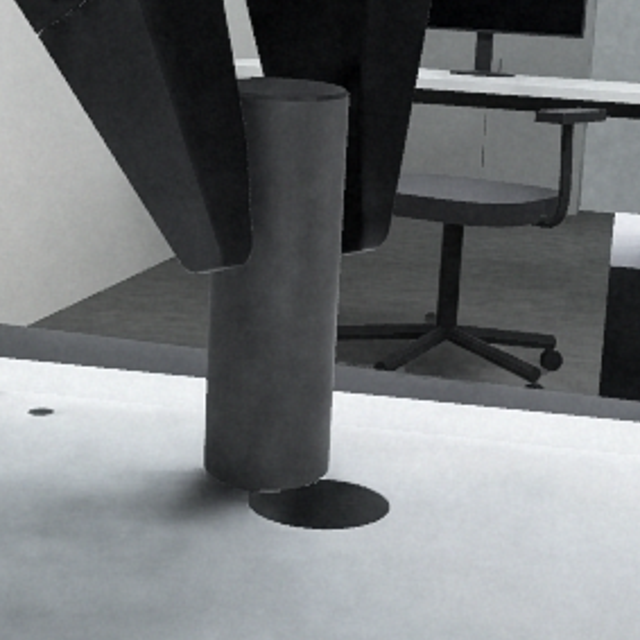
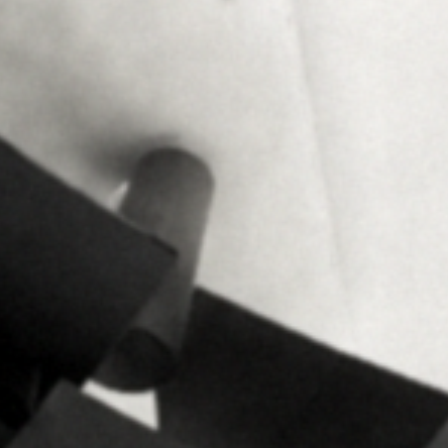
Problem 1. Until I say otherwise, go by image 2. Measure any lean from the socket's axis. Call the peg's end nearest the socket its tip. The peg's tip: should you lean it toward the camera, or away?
away
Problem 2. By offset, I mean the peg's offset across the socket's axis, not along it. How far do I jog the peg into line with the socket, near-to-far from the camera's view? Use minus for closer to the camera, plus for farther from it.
+10.0 mm
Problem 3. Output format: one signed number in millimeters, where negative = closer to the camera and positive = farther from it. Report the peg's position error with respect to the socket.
-10.0
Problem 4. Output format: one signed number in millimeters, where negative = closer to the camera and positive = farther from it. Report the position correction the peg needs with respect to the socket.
10.0
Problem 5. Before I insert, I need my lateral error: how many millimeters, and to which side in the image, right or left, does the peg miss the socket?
3.3 mm, right
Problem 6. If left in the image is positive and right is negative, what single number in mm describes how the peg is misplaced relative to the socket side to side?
-3.3 mm
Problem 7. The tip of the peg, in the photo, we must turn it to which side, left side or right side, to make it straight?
left
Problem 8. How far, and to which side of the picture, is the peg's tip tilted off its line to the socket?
4.6° to the right
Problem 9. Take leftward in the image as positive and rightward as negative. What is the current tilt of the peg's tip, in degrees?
-4.6°
